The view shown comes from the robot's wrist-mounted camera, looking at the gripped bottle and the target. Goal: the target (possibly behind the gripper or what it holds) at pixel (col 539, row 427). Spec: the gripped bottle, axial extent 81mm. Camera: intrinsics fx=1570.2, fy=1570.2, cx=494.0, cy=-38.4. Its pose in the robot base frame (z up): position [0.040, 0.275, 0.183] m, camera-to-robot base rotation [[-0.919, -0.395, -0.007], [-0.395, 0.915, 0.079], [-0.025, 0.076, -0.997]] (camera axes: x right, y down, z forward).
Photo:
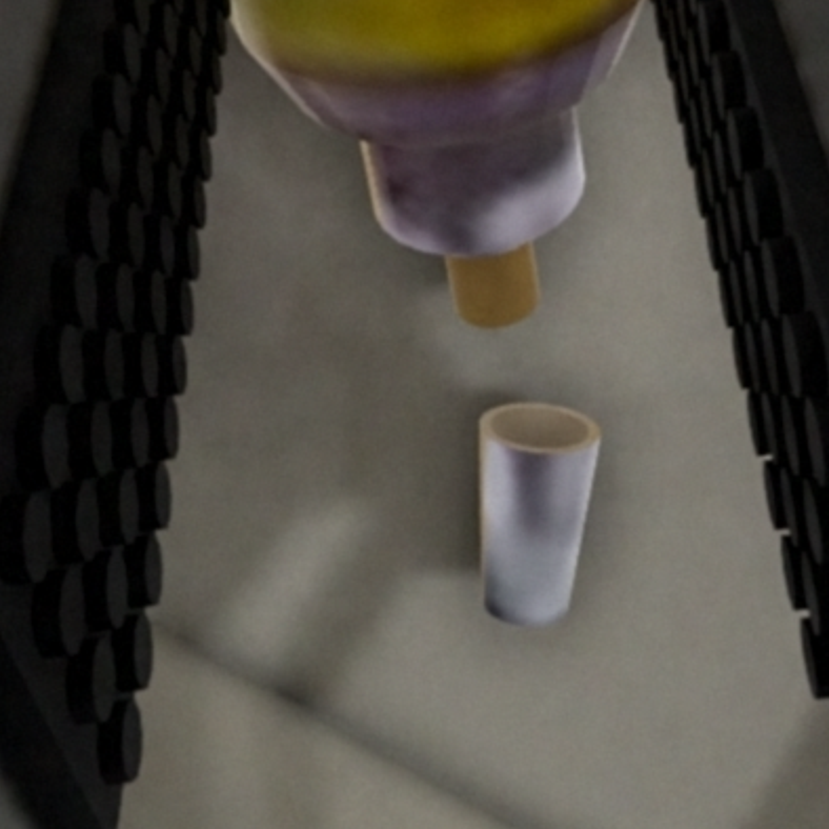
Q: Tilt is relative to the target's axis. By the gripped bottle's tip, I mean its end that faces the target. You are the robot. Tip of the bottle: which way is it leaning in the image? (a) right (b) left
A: a

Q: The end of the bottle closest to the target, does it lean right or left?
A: It leans right.

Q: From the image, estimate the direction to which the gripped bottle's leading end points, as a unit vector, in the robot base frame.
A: [-0.47, 0.79, -0.39]

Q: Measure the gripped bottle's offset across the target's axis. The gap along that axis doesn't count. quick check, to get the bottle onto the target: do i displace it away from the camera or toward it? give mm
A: away from the camera, 2 mm

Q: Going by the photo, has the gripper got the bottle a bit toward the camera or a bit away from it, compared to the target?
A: A bit toward the camera, 2 mm.

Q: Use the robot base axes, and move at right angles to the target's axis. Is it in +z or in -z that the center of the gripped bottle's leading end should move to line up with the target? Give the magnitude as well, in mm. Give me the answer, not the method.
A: -z, 2 mm

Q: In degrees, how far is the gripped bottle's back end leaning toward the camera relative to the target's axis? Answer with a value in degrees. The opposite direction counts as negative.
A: 22

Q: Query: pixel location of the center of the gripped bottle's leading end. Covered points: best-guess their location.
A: (497, 299)

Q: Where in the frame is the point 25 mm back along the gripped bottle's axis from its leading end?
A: (456, 50)

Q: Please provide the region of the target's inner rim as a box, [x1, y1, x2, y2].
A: [490, 407, 589, 448]

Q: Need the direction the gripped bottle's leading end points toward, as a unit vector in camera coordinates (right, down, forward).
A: [0.13, 0.88, 0.46]

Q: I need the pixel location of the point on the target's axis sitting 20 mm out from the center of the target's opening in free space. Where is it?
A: (558, 206)

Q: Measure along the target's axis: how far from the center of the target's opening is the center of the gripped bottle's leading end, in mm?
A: 12 mm

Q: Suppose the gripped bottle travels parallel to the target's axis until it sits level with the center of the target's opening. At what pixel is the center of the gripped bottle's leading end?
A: (486, 433)

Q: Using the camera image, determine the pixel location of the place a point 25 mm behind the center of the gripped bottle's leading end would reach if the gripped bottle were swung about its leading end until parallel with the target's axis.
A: (521, 11)
